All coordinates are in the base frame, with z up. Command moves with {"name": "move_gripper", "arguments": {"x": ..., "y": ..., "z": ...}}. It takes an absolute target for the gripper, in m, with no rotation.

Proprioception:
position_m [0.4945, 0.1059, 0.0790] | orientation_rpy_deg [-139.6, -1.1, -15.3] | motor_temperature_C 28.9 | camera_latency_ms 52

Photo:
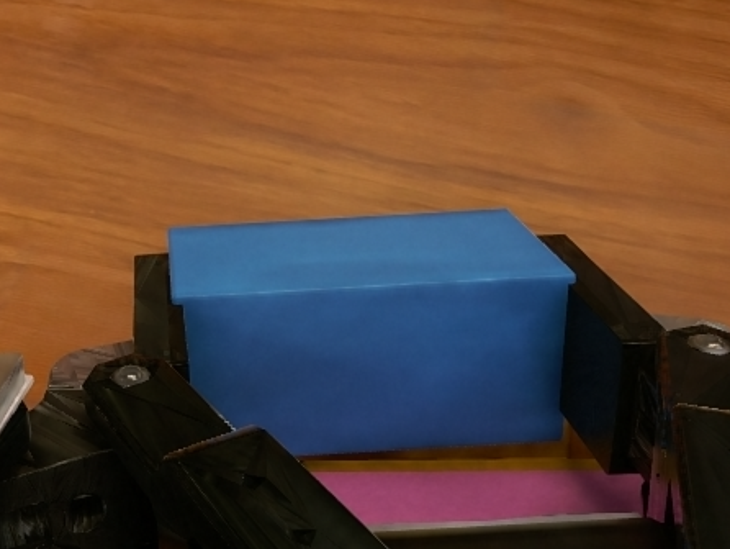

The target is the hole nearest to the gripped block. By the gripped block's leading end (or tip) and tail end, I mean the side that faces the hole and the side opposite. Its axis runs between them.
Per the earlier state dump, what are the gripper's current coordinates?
[0.4945, 0.1059, 0.0790]

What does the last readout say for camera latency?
52 ms
